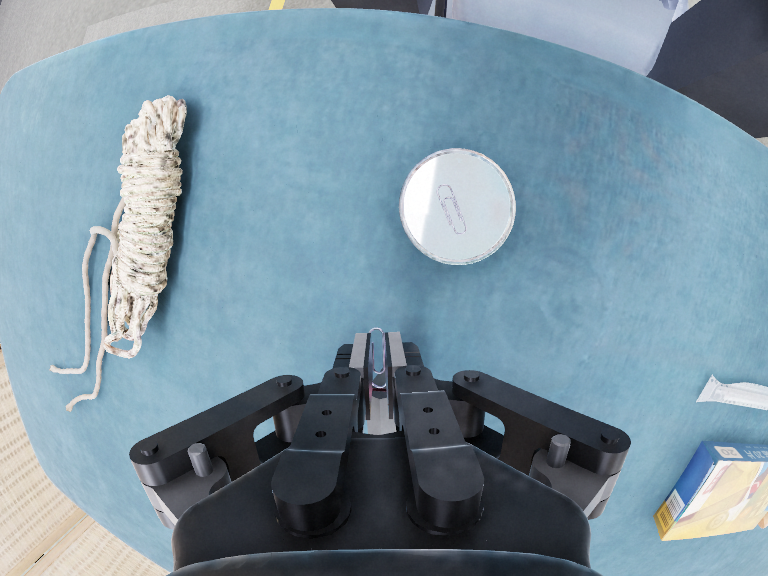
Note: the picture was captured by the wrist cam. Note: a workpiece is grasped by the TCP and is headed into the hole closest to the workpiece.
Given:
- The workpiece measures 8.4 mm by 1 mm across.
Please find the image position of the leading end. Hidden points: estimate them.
(379, 388)
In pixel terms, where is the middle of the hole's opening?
(383, 389)
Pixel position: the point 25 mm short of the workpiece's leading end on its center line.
(377, 335)
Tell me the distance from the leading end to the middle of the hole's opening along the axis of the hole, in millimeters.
1.2 mm
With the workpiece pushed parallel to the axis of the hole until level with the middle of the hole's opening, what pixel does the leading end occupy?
(379, 390)
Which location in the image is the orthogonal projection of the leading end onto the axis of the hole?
(382, 387)
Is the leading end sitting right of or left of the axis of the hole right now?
Left
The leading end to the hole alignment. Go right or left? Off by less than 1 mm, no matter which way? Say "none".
Right
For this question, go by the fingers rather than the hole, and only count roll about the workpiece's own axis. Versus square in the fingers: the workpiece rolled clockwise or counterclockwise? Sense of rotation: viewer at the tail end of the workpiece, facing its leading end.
Clockwise
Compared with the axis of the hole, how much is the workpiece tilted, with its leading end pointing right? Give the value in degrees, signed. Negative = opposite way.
0
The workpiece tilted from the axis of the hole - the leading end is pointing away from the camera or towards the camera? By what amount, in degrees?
Towards, 8 degrees
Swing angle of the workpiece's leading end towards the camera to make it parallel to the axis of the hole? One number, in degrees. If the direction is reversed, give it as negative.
-8
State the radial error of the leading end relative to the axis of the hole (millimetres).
1.7 mm
